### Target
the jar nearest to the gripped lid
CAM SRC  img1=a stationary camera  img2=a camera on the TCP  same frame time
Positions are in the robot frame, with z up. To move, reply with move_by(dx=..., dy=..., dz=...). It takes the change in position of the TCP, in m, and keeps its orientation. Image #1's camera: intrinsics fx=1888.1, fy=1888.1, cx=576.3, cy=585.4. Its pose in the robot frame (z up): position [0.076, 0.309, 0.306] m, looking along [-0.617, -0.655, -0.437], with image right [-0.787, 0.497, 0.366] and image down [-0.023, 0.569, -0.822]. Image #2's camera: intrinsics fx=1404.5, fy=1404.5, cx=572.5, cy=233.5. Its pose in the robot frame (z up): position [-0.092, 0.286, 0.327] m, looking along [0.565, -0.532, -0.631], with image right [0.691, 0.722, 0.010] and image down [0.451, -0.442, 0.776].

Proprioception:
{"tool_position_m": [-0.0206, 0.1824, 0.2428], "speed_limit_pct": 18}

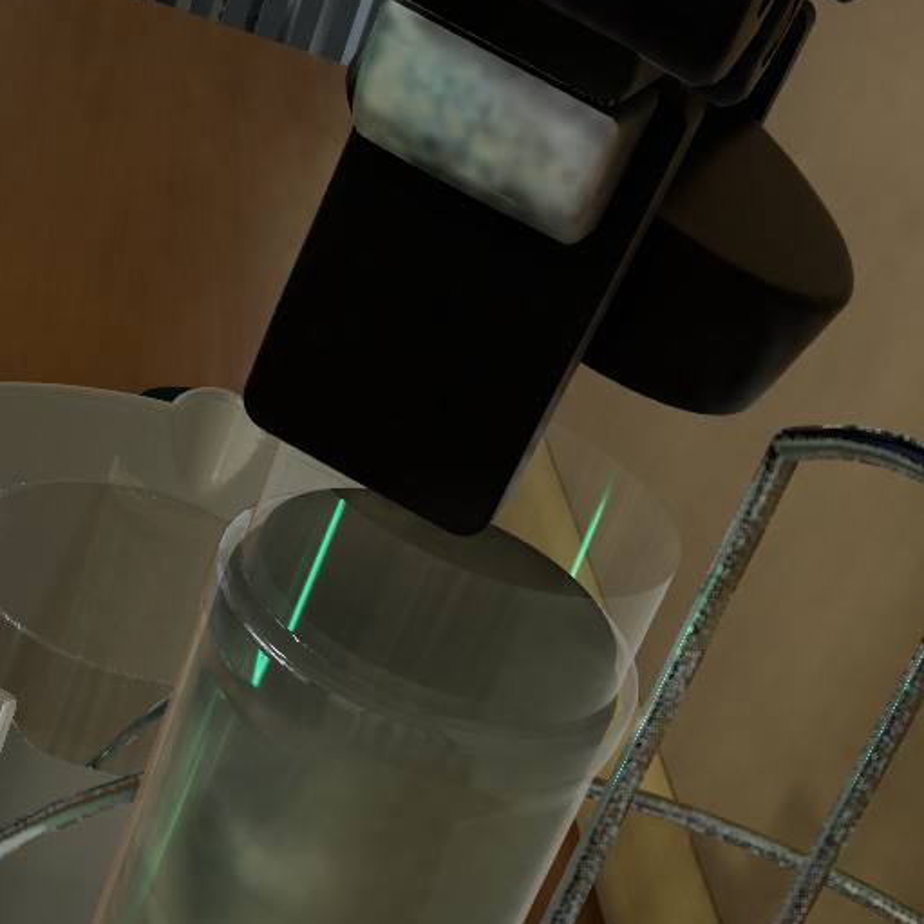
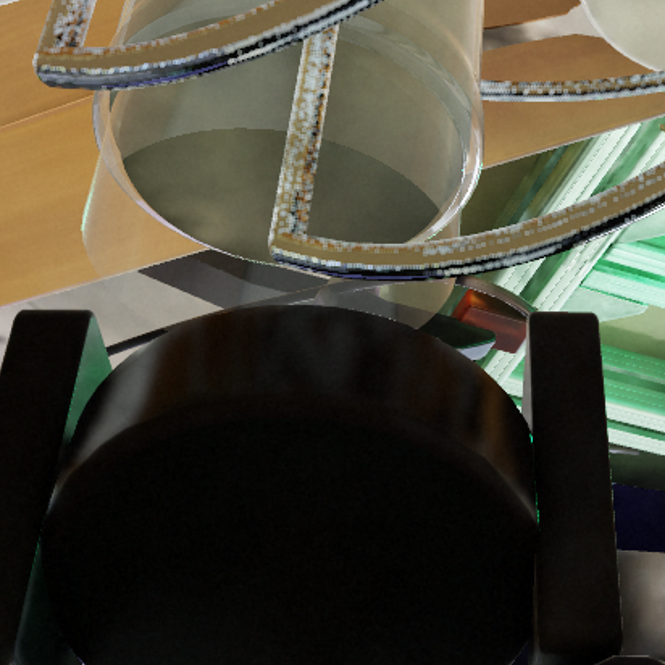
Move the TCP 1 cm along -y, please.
move_by(dx=0.0000, dy=-0.0100, dz=0.0000)

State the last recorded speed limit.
18%
